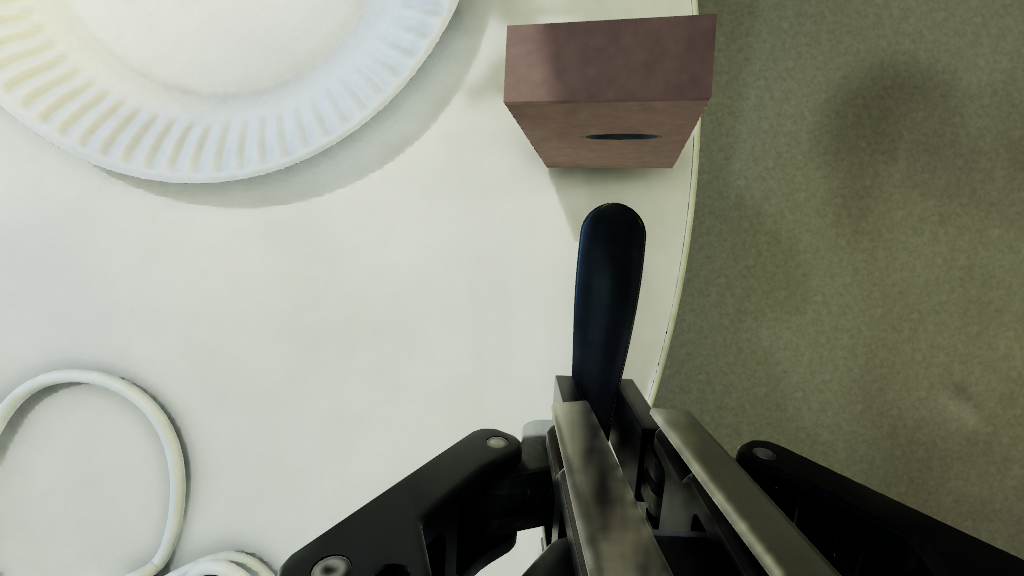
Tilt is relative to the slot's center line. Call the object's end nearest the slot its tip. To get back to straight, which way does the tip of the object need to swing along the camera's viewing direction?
Away from the camera
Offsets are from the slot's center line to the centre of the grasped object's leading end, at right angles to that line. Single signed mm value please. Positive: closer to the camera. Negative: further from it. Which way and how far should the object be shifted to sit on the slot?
-11
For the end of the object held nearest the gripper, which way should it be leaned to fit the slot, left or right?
right
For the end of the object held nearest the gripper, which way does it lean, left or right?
left
